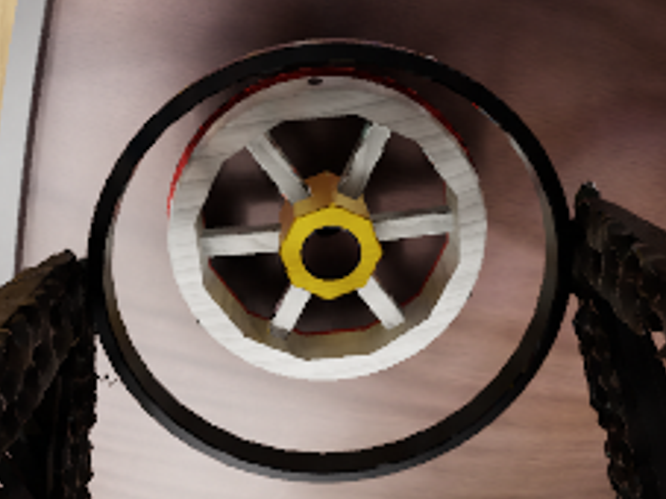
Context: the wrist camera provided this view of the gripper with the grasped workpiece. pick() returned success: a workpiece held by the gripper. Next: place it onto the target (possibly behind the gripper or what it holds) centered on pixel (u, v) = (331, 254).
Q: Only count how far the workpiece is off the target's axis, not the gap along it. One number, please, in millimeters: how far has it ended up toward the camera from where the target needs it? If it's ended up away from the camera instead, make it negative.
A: +8.4 mm

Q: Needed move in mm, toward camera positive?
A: -8.4 mm

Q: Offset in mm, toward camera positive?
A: 8.4 mm
